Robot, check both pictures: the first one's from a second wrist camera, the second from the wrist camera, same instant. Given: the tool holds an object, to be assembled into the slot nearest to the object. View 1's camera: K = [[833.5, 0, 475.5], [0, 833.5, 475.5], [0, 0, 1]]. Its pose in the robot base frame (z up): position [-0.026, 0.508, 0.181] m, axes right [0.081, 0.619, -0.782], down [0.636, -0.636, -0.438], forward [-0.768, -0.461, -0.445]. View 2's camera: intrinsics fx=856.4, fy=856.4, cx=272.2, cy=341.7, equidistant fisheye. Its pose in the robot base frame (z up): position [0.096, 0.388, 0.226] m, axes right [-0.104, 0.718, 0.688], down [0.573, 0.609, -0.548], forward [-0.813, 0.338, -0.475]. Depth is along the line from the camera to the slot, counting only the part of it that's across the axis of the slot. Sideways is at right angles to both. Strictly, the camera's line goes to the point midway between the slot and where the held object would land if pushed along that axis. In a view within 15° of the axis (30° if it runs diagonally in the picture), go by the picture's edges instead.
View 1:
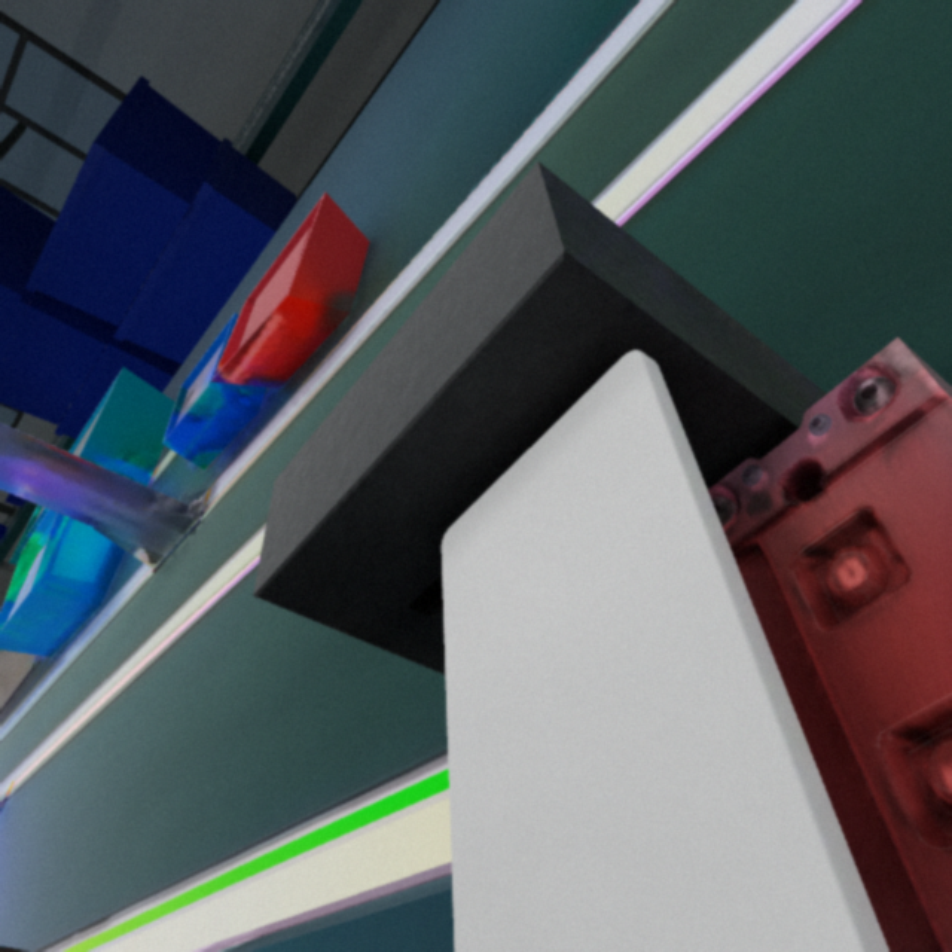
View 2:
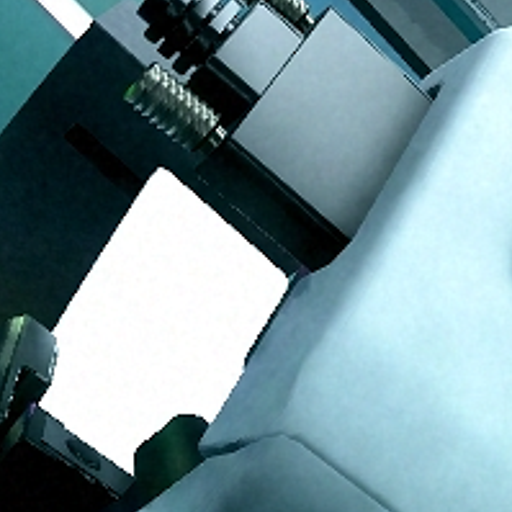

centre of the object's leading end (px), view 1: [539, 453]
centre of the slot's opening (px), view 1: [500, 541]
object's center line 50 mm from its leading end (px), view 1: [579, 678]
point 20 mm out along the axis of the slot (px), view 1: [508, 614]
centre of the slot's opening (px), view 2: [134, 187]
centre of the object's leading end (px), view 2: [221, 226]
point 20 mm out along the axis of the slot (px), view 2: [116, 213]
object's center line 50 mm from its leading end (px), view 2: [188, 306]
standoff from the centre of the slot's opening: 0.008 m
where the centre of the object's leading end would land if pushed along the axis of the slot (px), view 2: [225, 216]
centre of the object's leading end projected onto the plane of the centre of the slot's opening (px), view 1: [534, 426]

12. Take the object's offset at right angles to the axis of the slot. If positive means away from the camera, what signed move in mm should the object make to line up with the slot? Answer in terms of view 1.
+30 mm

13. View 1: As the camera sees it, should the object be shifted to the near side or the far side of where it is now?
the far side

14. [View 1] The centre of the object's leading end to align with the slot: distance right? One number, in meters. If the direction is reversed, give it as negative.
-0.010

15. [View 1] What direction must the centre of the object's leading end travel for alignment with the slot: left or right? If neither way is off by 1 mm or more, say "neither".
left
